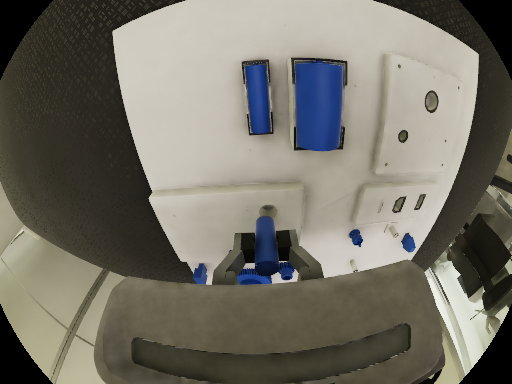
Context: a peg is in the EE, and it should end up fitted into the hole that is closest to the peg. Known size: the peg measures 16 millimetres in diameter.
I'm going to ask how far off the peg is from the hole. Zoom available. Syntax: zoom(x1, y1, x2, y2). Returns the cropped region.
zoom(200, 180, 320, 300)
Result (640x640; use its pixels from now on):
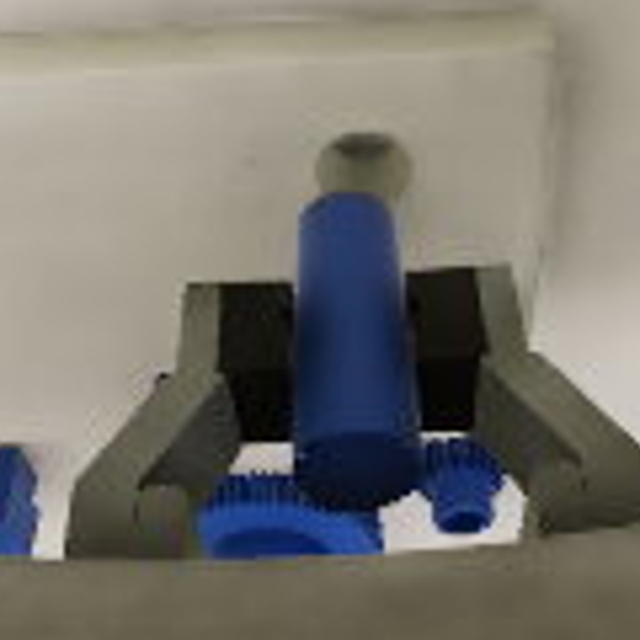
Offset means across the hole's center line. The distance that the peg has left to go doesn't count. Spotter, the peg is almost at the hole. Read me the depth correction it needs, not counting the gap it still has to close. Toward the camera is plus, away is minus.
-4 mm
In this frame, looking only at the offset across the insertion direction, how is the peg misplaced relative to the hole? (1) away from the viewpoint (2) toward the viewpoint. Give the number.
2
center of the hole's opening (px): (364, 170)
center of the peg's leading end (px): (346, 229)
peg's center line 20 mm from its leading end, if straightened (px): (348, 326)
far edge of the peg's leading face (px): (348, 269)
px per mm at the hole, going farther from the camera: 4.4
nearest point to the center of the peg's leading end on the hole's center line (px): (367, 249)
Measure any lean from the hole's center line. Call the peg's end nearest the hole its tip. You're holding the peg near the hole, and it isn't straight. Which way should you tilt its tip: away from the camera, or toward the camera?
toward
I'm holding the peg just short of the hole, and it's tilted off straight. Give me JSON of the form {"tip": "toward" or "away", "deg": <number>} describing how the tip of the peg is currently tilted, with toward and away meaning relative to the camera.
{"tip": "away", "deg": 6}
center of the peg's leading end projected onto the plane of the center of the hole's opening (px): (345, 151)
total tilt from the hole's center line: 6°
